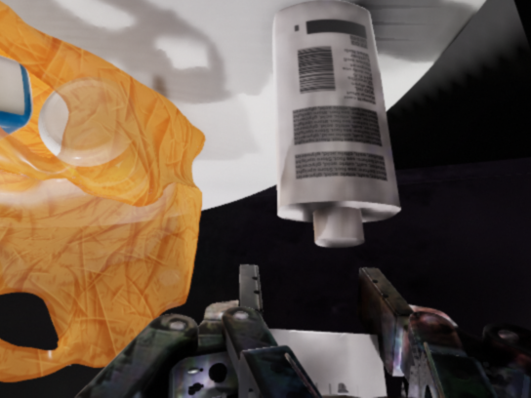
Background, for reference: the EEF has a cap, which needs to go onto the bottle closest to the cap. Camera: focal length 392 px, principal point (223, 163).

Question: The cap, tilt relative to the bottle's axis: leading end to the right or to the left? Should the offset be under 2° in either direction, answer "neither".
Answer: neither
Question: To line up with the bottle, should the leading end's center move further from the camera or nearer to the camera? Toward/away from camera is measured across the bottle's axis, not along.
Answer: Nearer
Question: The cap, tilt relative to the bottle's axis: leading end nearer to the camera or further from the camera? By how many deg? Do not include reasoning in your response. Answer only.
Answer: Further, 2°
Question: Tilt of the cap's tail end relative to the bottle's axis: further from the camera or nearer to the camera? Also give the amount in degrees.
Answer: Nearer, 2°
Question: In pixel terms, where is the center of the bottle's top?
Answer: (339, 242)
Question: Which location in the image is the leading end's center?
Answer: (313, 332)
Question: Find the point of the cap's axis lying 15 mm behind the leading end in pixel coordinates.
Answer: (315, 378)
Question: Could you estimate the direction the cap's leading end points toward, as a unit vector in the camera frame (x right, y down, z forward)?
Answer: [0.05, -0.91, 0.42]
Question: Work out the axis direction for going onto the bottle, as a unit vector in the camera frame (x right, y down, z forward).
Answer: [0.03, -0.92, 0.40]
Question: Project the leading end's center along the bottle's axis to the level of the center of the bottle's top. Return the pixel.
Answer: (308, 247)
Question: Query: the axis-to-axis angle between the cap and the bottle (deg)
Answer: 2°
